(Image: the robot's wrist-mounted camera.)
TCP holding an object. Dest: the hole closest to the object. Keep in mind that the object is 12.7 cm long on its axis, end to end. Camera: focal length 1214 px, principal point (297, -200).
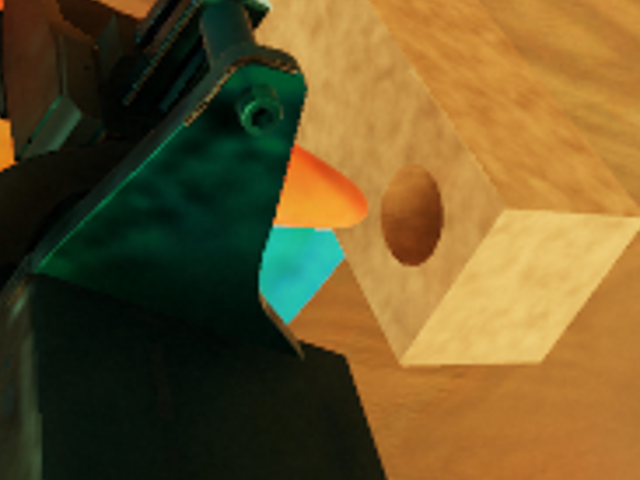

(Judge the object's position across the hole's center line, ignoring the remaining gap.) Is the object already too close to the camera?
No
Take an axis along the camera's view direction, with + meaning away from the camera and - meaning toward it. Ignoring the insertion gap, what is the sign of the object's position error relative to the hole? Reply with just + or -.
+
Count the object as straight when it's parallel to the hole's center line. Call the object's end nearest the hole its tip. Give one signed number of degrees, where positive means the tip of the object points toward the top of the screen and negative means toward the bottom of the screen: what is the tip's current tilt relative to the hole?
-12
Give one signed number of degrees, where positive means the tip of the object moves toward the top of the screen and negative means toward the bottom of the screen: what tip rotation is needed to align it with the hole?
12
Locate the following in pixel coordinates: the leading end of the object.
(363, 210)
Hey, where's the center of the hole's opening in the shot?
(411, 214)
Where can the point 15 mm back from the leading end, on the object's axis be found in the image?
(305, 190)
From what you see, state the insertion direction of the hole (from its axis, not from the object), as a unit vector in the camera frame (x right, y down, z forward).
[0.81, 0.23, 0.53]
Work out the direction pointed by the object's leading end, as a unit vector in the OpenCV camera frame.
[0.75, 0.42, 0.50]
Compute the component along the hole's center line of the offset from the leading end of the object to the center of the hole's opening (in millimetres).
9.9 mm
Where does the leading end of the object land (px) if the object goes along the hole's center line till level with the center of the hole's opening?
(403, 213)
